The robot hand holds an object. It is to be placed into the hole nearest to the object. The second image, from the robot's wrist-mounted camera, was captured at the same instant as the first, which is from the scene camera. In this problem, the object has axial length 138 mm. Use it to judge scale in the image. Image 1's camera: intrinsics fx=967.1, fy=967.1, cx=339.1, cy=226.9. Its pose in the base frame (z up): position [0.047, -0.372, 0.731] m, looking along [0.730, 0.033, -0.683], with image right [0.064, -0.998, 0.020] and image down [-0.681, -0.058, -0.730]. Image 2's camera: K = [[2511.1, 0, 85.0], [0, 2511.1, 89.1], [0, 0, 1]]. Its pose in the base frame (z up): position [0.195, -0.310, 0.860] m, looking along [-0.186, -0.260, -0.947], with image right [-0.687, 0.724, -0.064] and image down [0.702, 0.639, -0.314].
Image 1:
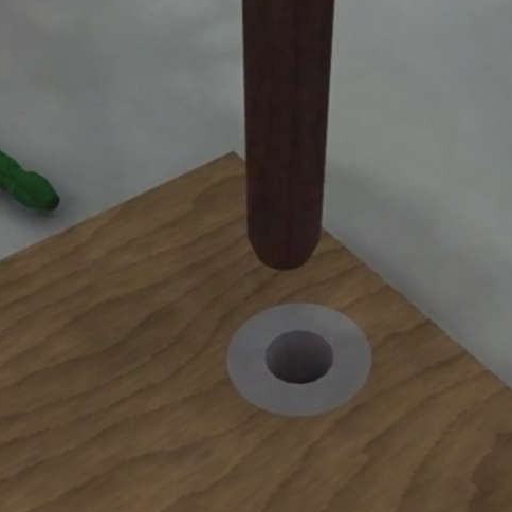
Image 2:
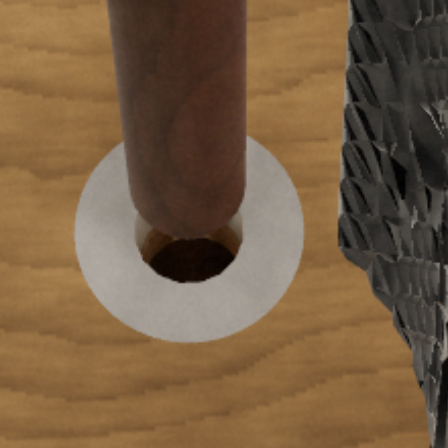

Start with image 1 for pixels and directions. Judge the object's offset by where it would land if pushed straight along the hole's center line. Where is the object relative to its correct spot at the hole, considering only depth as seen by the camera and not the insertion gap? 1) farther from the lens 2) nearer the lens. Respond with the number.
1
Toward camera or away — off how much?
2.0 mm away from the camera.
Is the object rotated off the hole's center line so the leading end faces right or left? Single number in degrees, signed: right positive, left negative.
-2
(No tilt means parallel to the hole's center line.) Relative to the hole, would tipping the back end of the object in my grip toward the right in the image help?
No
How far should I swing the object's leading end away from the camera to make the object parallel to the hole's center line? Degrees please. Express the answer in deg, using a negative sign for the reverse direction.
-3
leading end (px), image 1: (283, 249)
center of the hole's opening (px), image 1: (299, 356)
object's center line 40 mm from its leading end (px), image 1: (287, 27)
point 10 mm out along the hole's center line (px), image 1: (298, 316)
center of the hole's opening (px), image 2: (188, 230)
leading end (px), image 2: (188, 196)
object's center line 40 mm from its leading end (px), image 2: (178, 31)
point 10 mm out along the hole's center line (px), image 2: (186, 204)
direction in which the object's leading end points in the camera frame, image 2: [0.06, 0.37, 0.93]
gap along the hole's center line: 22.9 mm
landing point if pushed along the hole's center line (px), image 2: (193, 256)
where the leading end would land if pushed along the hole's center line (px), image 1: (286, 347)
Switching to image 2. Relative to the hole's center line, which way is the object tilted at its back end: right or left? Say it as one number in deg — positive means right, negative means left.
0
